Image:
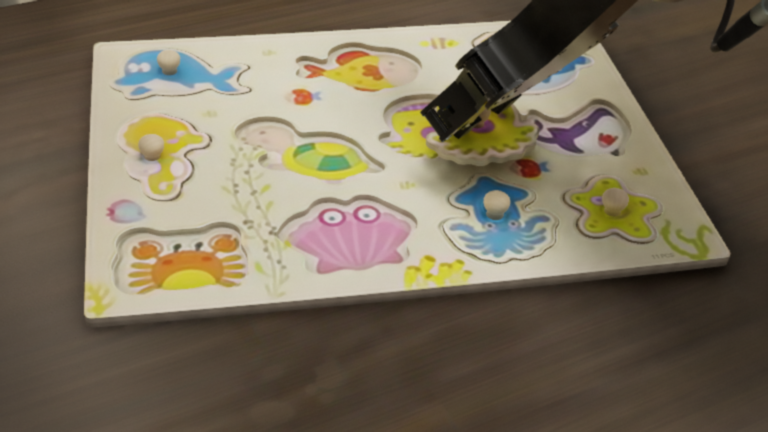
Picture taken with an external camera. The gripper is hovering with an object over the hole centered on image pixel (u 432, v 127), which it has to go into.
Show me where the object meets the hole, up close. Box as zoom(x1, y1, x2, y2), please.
zoom(300, 20, 690, 410)
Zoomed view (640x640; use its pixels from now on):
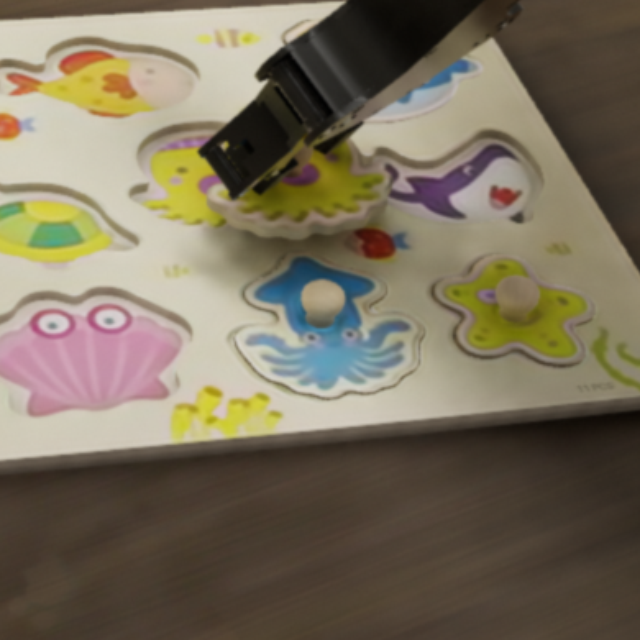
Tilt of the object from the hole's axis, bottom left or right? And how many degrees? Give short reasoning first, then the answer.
Bottom at (294, 182)
10 mm back along its center line: (298, 158)
If it were straight, that would be at (297, 156)
The difference has a component of 0.9 px right
At about 3.24 px/mm, that's 0.9 / 3.24 = 0.3 mm
Its upper end leans asin(0.3 / 10) = 2° that way, so its bottom points left
=> 2 degrees left
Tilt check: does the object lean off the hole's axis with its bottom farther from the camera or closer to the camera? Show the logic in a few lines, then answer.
If it were straight, the object would be seen about 54° from end-on
It's seen about 51° from end-on
Its upper end leans 54 - 51 = 3° closer to the camera, so its bottom points farther from the camera
=> farther
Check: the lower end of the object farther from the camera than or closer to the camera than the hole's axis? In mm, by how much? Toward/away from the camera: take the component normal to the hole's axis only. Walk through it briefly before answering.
Bottom at (294, 182), hole at (216, 175)
Gap along the axis ≈ 12.6 mm
Pushed straight in, it lands at (289, 214)
Its miss has a component of 30.7 px closer to the camera
Scale that way ≈ 1.84 px/mm
Offset = 30.7 / 1.84 = 16.7 mm
=> 16.7 mm closer
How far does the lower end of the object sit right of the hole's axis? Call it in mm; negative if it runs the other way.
24.8
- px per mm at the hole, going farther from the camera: 1.8
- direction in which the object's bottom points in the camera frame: [-0.07, 0.71, 0.70]
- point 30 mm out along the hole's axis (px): (224, 98)
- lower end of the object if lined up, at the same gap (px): (220, 143)
